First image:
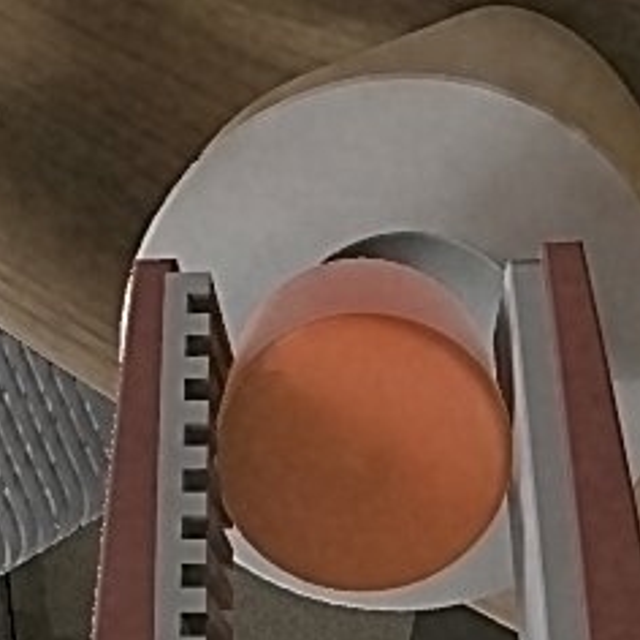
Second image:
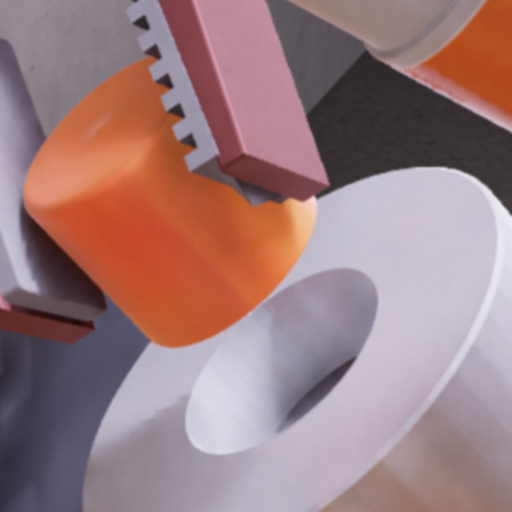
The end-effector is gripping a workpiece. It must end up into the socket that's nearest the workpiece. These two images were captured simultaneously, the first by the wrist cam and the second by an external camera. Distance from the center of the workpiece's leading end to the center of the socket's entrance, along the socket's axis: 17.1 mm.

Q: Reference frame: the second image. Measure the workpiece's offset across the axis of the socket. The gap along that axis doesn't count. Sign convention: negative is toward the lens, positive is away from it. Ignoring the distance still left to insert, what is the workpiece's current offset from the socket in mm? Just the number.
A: -5

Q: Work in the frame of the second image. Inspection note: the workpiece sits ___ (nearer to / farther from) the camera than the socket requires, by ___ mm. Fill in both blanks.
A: Nearer to, 5 mm

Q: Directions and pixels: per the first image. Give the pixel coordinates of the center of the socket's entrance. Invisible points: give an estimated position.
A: (406, 359)

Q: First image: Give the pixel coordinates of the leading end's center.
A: (360, 382)

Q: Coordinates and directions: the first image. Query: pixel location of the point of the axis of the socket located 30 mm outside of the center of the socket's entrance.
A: (423, 448)

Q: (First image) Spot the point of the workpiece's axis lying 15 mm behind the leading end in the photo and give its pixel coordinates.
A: (362, 427)

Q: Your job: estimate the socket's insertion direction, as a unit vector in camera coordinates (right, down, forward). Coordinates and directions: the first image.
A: [0.00, -0.01, 1.00]

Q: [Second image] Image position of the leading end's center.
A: (229, 264)

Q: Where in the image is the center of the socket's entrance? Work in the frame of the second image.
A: (279, 359)

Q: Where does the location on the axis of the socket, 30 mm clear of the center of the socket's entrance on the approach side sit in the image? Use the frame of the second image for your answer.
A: (130, 204)

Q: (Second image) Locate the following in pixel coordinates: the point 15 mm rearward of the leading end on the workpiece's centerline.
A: (153, 183)

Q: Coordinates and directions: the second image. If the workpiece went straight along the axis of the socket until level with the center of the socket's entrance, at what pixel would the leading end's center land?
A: (313, 352)

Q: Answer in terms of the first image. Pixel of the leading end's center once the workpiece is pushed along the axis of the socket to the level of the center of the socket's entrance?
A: (357, 338)

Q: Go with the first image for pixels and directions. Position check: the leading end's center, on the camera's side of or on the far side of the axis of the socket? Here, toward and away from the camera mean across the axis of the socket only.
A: camera's side

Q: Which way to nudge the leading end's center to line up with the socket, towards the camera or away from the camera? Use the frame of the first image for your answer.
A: away
